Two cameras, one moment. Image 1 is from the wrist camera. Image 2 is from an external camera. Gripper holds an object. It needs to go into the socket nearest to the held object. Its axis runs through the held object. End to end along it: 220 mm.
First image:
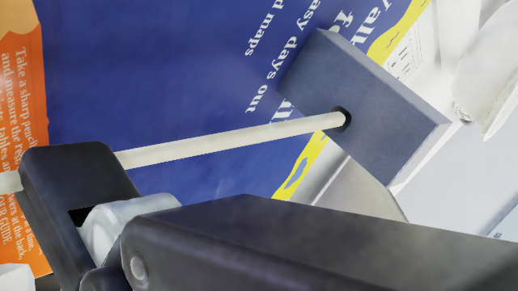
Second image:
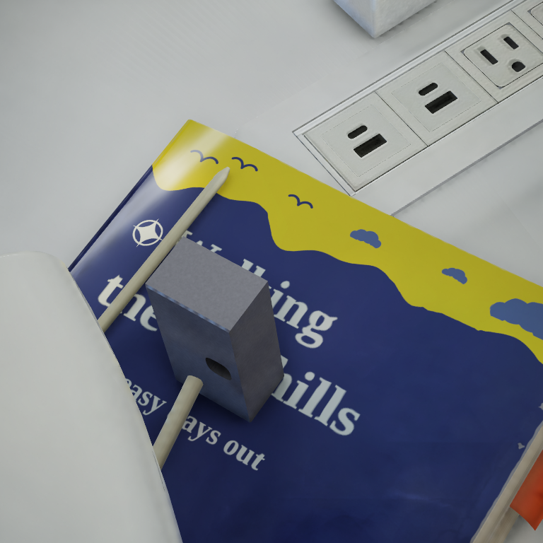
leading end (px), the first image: (339,118)
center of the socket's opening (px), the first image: (338,119)
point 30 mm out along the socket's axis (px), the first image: (304,122)
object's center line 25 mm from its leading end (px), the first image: (300,126)
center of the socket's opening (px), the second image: (218,369)
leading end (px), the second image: (195,379)
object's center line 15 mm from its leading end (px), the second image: (175,420)
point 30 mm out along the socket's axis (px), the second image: (164,440)
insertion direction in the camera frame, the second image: [0.56, -0.73, 0.39]
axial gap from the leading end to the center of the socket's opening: 0.79 cm
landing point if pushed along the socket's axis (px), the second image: (210,360)
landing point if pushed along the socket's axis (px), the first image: (348,117)
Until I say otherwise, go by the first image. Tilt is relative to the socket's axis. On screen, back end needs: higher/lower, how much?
Higher, 3°
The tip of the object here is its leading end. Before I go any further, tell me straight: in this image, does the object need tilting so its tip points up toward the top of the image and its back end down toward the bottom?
No
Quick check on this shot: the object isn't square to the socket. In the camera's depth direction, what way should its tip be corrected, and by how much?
Away from the camera, 10°
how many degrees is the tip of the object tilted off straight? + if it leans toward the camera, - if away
+10°
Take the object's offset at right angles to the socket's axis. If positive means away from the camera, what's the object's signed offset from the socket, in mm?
-4.1 mm
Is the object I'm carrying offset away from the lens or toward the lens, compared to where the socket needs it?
It's offset toward the lens.
